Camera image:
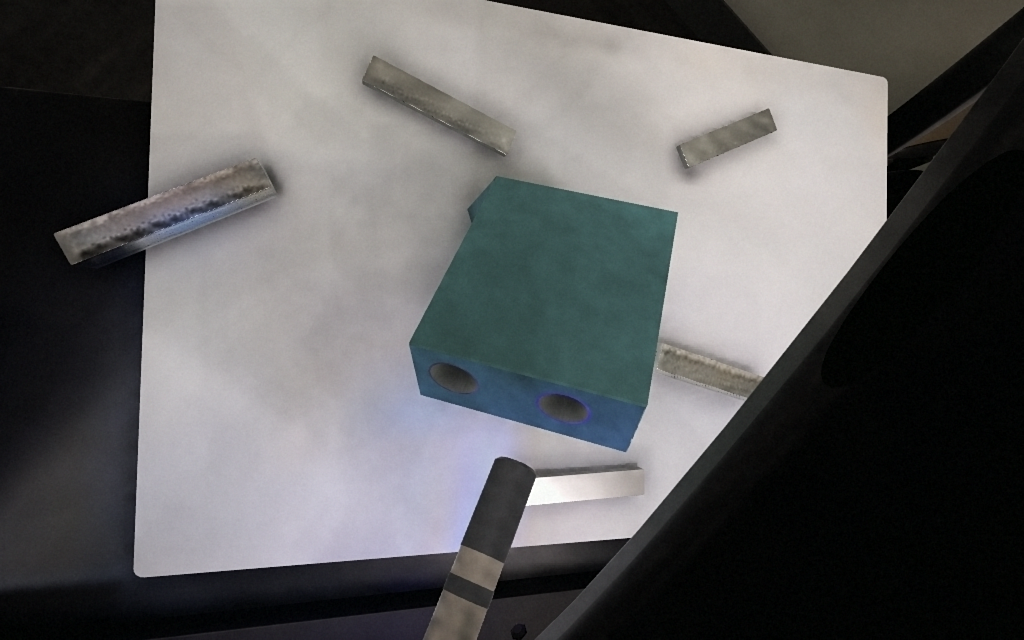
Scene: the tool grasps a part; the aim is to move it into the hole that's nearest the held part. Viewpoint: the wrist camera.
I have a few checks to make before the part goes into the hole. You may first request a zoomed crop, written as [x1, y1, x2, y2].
[360, 320, 670, 630]
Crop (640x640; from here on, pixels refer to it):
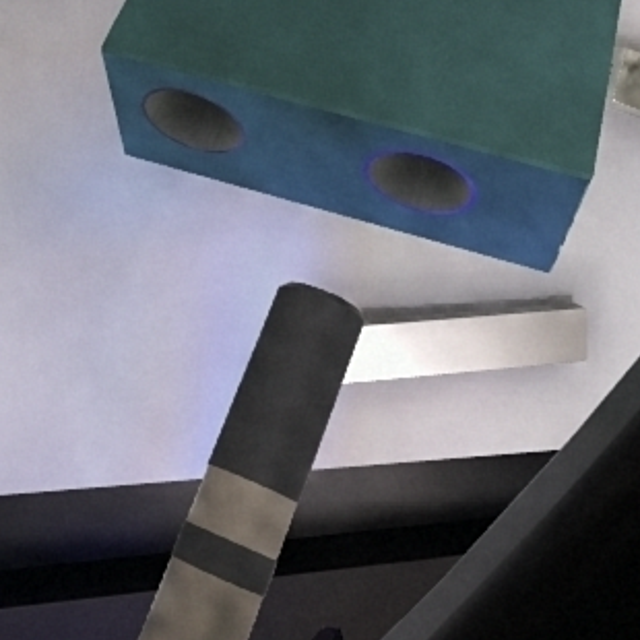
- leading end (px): [323, 299]
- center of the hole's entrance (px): [419, 183]
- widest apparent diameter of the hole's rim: 106 px
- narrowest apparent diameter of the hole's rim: 53 px
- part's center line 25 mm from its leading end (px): [222, 562]
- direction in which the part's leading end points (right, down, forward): [0.37, -0.82, 0.43]
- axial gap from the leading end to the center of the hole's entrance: 14.7 mm
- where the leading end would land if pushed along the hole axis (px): [362, 174]
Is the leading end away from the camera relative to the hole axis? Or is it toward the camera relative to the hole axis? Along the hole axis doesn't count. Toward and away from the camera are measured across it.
away
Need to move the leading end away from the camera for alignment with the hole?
no
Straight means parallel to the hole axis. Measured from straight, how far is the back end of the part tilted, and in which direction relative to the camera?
11°, away from the camera
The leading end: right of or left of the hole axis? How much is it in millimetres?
left, 6.1 mm
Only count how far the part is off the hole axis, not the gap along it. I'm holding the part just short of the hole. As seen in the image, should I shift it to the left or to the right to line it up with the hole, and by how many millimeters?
To the right, 6.1 mm
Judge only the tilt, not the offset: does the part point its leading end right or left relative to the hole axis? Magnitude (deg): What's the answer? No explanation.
right, 4 degrees
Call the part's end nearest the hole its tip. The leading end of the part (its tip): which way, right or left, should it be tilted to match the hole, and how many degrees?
Left, 4°
